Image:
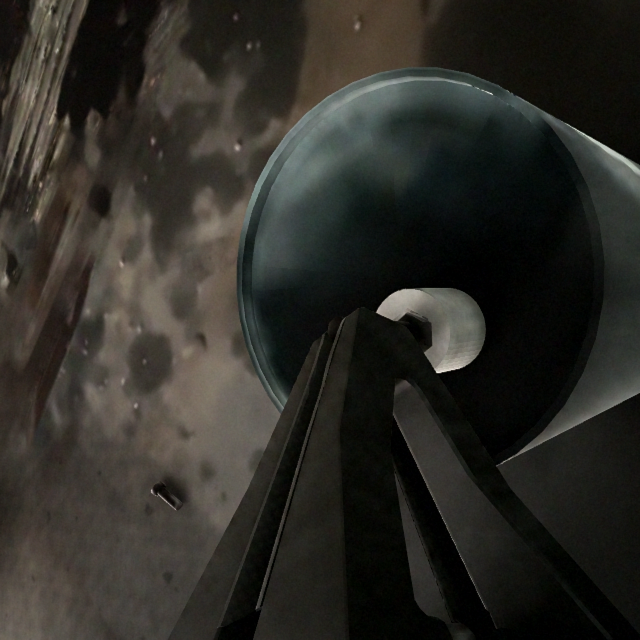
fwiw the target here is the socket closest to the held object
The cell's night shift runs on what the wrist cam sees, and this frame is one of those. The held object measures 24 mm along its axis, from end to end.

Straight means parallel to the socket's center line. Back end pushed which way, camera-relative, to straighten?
Toward the camera.

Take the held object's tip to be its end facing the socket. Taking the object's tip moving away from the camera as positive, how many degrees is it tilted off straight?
-10°

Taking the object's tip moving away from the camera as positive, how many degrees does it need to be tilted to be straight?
10°

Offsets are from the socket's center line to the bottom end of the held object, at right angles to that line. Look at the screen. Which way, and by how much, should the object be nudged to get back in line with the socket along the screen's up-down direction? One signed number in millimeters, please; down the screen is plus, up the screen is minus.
-0.7 mm

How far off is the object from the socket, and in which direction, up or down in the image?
0.7 mm down

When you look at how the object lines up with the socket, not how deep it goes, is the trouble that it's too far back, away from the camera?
No

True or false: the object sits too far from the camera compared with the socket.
False

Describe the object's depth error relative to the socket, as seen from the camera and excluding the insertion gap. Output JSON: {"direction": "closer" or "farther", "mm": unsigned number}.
{"direction": "closer", "mm": 2.7}

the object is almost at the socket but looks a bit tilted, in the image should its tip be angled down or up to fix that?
its tip should be angled up.

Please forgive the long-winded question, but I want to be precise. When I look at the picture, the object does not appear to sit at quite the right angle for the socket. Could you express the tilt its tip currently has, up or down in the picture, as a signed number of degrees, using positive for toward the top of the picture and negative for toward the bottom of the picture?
-6°
